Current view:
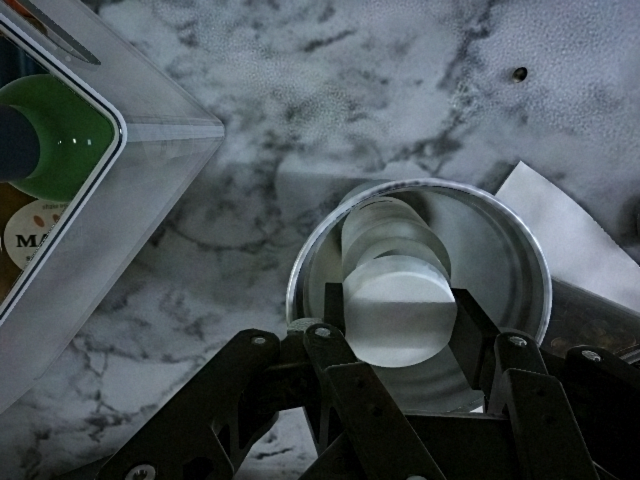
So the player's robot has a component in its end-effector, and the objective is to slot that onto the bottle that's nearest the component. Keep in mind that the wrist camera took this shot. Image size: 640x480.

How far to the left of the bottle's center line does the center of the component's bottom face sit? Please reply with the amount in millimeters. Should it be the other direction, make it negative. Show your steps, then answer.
Leading end at [392, 303], bottle at [402, 293]
Gap along the axis ≈ 6.0 mm
Pushed straight on, it lands at [390, 297]
Its miss has a component of 12.7 px to the left
Scale that way ≈ 2.37 px/mm
Offset = 12.7 / 2.37 = 5.4 mm
Answer: +5.4
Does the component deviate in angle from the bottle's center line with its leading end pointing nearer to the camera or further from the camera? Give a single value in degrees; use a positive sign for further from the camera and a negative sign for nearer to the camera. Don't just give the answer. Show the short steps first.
If it were straight, the component would be seen about 26° from end-on
It's seen about 38° from end-on
Its rear end leans 38 - 26 = 12° further from the camera, so its leading end points nearer to the camera
Answer: -12
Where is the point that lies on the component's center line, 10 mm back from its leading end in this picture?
[396, 319]
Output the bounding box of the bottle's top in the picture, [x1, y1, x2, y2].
[354, 248, 452, 336]
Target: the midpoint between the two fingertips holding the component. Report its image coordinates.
[391, 305]
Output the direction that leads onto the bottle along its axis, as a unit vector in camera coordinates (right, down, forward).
[0.05, -0.27, 0.96]
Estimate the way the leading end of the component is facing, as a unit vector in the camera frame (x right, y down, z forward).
[0.01, -0.46, 0.89]
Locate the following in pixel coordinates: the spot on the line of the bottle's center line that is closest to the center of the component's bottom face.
[405, 299]
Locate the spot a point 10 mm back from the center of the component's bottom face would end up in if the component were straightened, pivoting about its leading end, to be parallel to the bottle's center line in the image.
[395, 314]
